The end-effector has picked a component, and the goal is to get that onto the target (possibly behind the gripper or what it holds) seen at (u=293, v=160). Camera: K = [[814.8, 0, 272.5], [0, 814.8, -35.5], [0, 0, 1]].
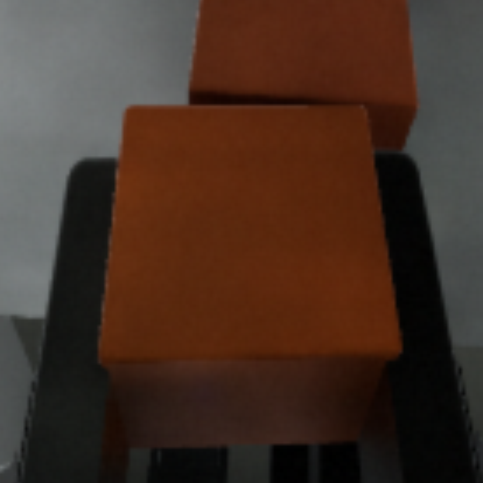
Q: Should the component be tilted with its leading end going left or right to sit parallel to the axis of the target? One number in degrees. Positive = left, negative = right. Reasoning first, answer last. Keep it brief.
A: Leading end at [242, 167]
20 mm back along its center line: [246, 346]
If it were straight, that would be at [230, 348]
The difference has a component of 16.6 px right
At about 10.15 px/mm, that's 16.6 / 10.15 = 1.6 mm
Its back end leans asin(1.6 / 20) = 5° that way, so its leading end points left
Final answer: -5
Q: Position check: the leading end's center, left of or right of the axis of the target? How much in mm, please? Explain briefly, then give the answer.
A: Leading end at [242, 167], target at [293, 160]
Gap along the axis ≈ 2.6 mm
Pushed straight on, it lands at [243, 147]
Its miss has a component of 50.4 px left
Scale that way ≈ 8.41 px/mm
Offset = 50.4 / 8.41 = 6.0 mm
Final answer: 6.0 mm left
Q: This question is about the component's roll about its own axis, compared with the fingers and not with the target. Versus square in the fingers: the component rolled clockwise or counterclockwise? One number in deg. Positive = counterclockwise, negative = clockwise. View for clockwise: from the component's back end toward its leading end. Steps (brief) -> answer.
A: Across its leading end, its midline runs from [130, 167] to [352, 166]
Square in the fingers, that would run from [130, 168] to [352, 166]
So it's rolled about 1° clockwise
Final answer: -1
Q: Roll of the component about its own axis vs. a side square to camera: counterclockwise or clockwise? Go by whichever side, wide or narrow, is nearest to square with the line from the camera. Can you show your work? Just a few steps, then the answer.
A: Across its leading end, its midline runs from [130, 167] to [352, 166]
Square to the camera, that would run from [131, 170] to [352, 163]
So it's rolled about 3° clockwise
Final answer: Clockwise
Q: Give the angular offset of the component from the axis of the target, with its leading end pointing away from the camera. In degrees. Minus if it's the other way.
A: 2
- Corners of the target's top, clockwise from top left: [185, 90], [422, 107], [382, 218], [186, 204]
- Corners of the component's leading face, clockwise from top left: [123, 101], [368, 101], [338, 220], [136, 222]
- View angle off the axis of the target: 60°
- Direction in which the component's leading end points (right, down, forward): [-0.05, -0.70, 0.71]
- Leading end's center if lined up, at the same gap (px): [293, 180]
